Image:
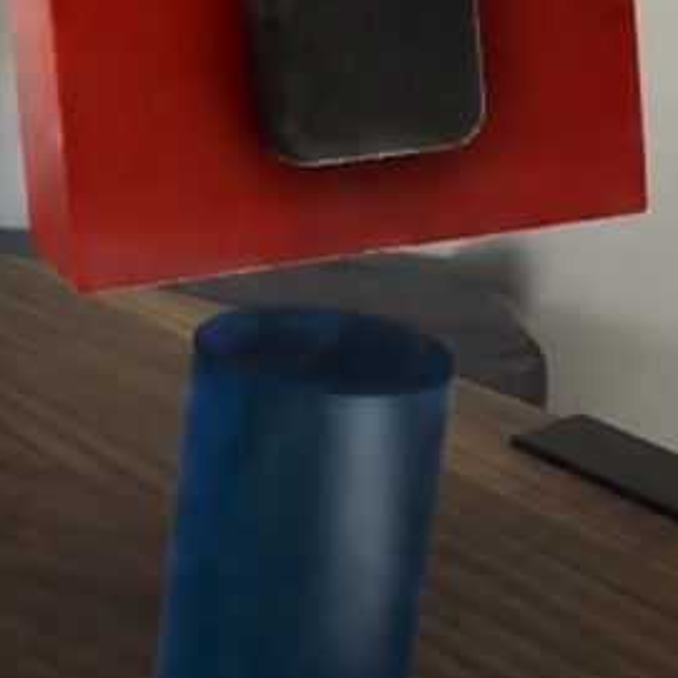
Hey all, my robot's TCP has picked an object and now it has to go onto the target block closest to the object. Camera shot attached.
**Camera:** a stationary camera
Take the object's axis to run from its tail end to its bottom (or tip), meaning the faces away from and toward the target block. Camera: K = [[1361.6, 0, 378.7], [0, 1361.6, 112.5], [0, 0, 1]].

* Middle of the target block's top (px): [326, 344]
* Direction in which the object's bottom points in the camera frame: [0.07, 0.99, 0.08]
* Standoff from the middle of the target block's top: 14 mm
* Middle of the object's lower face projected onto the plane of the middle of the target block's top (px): [320, 355]

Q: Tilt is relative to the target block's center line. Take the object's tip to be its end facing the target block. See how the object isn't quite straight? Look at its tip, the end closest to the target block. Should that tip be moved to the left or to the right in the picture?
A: Left

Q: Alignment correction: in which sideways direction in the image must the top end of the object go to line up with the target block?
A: Right

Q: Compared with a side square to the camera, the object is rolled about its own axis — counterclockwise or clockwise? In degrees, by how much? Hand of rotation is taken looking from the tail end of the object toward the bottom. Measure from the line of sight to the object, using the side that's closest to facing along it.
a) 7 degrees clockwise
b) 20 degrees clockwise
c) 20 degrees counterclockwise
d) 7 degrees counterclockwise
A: c

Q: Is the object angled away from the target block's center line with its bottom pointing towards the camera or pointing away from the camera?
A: Towards

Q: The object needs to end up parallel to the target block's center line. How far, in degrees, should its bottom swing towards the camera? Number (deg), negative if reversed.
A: -5

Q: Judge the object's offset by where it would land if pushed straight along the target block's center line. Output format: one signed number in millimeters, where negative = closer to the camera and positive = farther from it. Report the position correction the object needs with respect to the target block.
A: 4

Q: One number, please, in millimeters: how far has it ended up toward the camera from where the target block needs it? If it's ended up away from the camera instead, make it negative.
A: +4 mm
